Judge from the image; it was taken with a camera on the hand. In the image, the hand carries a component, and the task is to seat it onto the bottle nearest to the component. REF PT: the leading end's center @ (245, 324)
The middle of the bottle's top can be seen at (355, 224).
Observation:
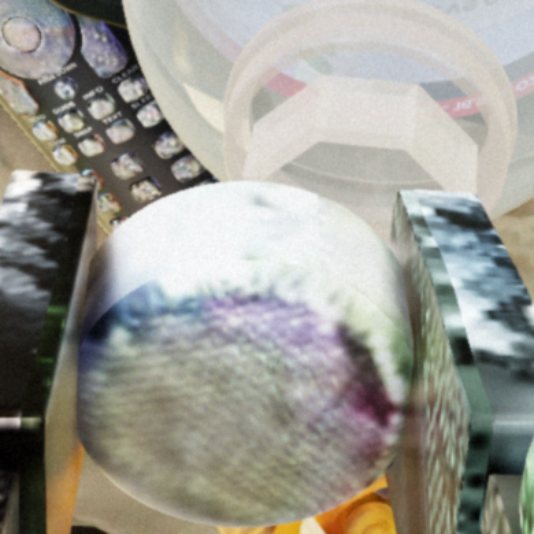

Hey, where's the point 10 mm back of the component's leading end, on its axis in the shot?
(245, 405)
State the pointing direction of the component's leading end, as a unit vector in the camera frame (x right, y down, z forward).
[-0.04, -0.59, 0.81]
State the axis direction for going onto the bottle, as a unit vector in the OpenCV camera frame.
[0.11, -0.69, 0.71]
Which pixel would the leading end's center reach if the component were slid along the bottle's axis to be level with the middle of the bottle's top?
(268, 214)
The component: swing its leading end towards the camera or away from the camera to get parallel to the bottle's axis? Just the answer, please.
towards
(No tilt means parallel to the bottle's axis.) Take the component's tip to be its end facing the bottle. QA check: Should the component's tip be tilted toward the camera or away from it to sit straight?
The tip should be tilted 9° toward the camera.
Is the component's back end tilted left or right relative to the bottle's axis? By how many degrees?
right, 7°
